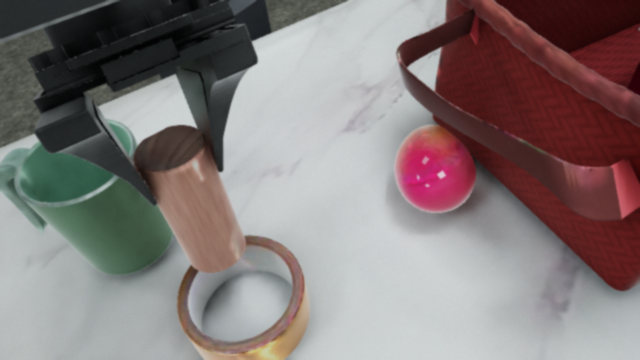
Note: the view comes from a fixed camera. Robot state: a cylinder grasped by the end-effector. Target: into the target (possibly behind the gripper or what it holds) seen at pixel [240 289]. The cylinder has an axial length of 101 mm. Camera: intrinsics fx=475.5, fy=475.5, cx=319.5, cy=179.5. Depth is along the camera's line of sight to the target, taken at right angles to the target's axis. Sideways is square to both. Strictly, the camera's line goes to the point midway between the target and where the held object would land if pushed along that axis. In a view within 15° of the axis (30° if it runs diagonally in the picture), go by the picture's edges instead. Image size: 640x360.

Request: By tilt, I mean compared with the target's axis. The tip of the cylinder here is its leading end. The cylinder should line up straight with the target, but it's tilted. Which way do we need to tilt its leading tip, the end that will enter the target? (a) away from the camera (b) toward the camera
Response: a
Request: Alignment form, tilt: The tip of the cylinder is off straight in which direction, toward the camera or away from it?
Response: The tip is off straight by 4° toward the camera.
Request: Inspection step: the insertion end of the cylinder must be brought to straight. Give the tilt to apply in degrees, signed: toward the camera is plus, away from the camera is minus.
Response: -4°
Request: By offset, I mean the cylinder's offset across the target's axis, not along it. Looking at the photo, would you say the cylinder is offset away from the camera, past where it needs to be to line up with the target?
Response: Yes
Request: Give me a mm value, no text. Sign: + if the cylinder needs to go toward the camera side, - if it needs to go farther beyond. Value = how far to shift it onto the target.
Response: 30.6
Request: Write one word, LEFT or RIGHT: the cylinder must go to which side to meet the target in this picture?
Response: RIGHT
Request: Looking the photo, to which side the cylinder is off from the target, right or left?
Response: Left
